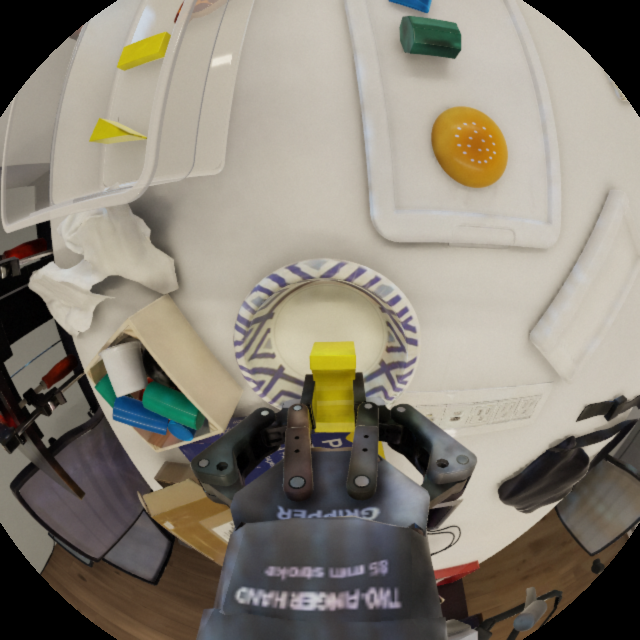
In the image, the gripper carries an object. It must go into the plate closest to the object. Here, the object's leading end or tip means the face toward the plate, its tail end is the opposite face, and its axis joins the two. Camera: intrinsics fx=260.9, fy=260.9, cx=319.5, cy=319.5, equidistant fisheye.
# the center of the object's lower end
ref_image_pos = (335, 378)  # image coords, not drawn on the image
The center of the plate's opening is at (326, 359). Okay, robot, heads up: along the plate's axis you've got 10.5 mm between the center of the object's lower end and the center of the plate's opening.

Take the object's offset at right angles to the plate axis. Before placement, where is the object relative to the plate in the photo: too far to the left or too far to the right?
It's too far to the right.
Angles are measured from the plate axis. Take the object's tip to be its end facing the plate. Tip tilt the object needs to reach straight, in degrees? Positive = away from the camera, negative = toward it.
-10°
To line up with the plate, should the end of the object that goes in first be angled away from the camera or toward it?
toward
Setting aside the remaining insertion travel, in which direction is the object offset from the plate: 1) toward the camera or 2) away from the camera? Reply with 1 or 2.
2
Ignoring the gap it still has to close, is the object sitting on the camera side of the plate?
No
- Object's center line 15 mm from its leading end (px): (334, 387)
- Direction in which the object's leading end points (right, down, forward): [0.08, -0.23, 0.97]
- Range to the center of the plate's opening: 20.3 cm
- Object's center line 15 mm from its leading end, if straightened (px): (334, 390)
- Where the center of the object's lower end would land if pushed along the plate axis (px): (335, 370)
